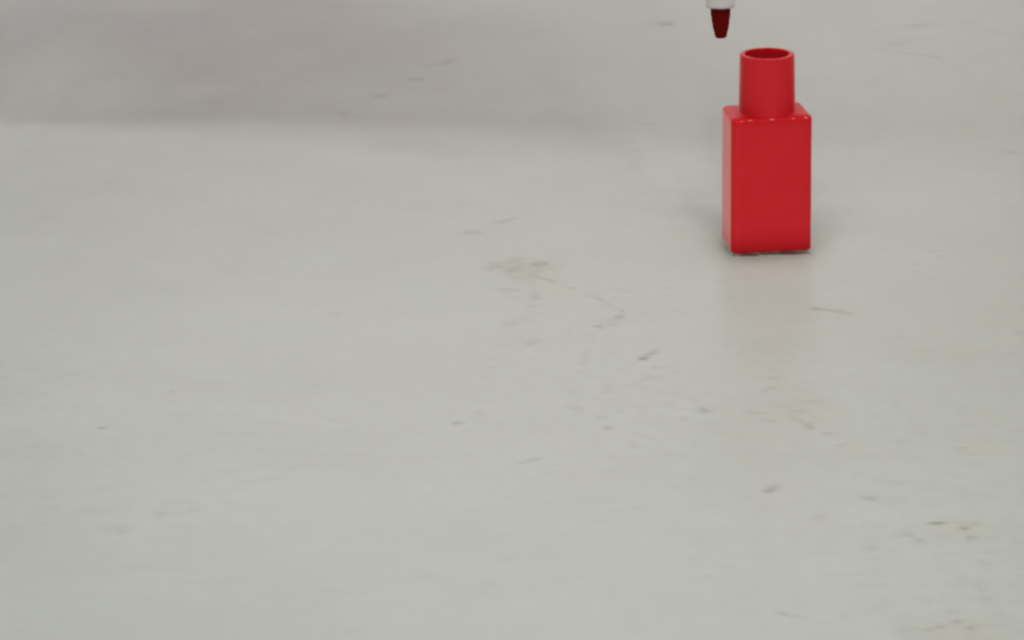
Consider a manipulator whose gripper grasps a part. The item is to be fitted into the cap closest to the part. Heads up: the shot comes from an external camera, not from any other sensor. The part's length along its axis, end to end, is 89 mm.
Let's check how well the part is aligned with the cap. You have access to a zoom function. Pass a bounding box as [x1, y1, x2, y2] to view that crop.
[660, 0, 870, 210]
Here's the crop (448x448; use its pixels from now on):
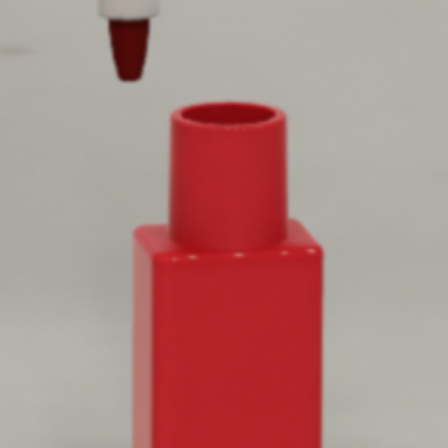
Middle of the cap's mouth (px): [228, 114]
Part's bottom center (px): [129, 80]
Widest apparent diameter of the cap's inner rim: 95 px
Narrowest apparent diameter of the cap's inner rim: 21 px
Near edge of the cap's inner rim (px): [228, 125]
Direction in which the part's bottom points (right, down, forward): [0.03, 0.96, 0.28]
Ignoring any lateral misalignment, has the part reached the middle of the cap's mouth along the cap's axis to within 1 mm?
No
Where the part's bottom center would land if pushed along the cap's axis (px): [129, 127]
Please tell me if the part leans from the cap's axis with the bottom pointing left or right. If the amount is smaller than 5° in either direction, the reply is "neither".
neither
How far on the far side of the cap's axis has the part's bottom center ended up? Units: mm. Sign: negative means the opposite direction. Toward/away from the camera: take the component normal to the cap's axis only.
-4.3
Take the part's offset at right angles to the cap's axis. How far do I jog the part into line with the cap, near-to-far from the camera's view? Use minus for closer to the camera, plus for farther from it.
+4.3 mm
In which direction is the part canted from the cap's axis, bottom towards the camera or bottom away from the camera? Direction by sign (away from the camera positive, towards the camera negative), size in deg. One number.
-1.0
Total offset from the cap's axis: 8.8 mm
